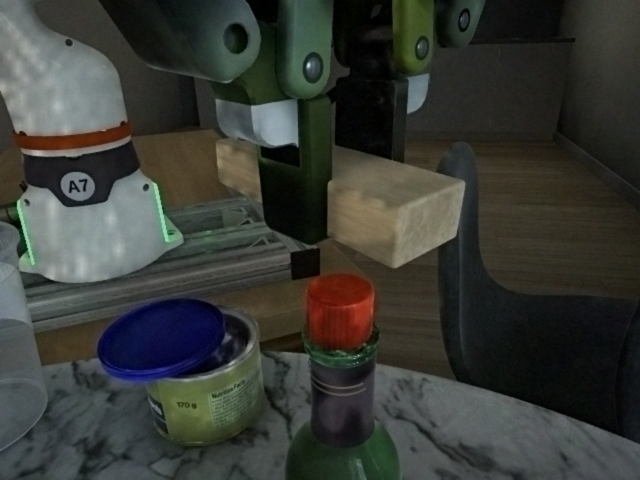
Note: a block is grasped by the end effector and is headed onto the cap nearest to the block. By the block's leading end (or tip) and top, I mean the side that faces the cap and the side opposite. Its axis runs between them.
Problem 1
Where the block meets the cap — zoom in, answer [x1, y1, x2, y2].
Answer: [140, 90, 520, 470]
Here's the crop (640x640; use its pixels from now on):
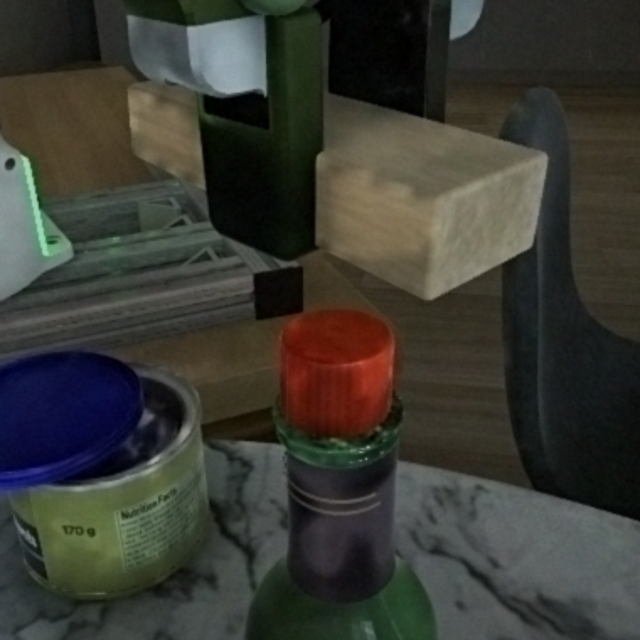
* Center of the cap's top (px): [337, 333]
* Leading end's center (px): [308, 200]
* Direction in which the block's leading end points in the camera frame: [0.01, 0.89, 0.46]
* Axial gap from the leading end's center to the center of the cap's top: 30.7 mm
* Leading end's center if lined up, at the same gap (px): [336, 188]
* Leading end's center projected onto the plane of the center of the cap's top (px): [312, 350]
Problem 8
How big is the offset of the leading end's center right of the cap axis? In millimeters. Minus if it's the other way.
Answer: -5.0
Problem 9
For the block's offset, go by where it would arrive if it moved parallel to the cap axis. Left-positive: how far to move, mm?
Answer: -5.0 mm
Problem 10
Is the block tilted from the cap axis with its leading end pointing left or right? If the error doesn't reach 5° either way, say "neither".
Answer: neither
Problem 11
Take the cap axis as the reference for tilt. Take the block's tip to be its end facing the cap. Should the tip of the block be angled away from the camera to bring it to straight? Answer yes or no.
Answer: no
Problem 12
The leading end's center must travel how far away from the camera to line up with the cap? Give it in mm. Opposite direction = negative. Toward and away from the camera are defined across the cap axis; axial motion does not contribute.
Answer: 6.0
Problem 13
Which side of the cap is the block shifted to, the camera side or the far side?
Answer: The camera side, 6.0 mm.
